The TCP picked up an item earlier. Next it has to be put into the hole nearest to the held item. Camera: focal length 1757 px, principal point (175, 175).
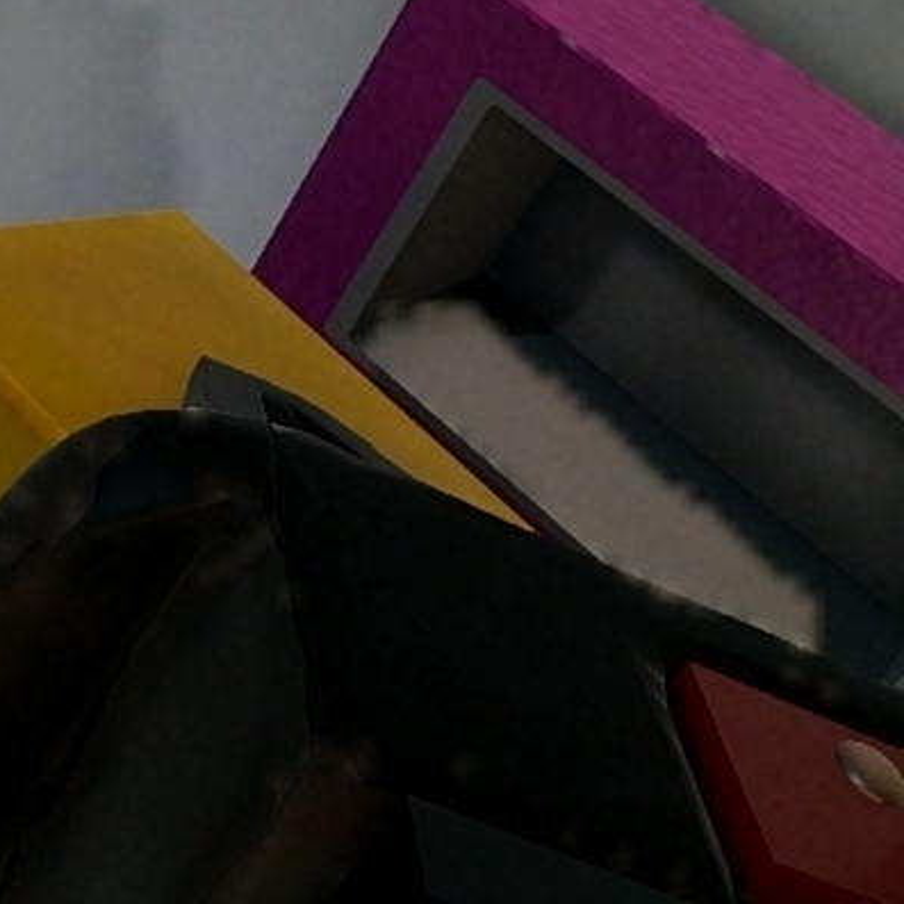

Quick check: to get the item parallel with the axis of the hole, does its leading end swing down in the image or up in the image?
Up
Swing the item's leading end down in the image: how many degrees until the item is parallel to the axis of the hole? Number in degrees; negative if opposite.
-7
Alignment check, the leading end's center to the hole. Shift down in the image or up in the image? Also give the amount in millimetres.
Up, 4 mm
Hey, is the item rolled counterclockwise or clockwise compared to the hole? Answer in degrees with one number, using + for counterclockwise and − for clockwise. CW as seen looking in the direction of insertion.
1
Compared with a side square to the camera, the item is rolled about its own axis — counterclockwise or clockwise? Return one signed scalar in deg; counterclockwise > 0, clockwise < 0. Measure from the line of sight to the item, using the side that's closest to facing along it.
28
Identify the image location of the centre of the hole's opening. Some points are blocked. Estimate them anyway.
(654, 420)
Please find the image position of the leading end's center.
(331, 559)
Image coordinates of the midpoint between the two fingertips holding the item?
(197, 549)
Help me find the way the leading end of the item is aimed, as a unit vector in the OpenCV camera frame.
[0.59, -0.04, 0.80]
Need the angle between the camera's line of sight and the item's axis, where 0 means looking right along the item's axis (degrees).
35°
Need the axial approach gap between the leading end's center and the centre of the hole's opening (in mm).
40 mm
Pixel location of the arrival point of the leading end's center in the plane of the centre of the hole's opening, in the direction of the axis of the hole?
(531, 430)
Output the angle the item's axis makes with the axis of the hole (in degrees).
7°
